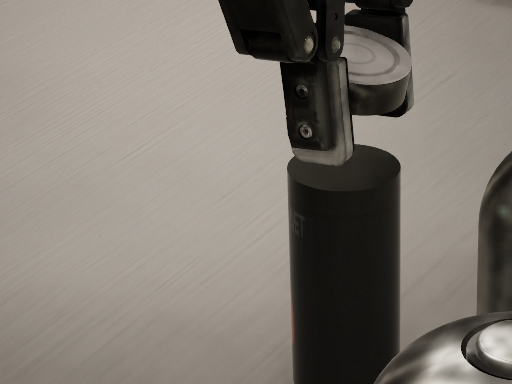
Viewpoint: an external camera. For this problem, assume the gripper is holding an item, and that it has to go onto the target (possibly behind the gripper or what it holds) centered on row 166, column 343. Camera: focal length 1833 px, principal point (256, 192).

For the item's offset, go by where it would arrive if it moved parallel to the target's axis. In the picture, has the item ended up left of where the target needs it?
No

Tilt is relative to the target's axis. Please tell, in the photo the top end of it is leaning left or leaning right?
right

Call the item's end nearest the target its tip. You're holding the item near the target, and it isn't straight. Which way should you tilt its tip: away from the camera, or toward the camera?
toward
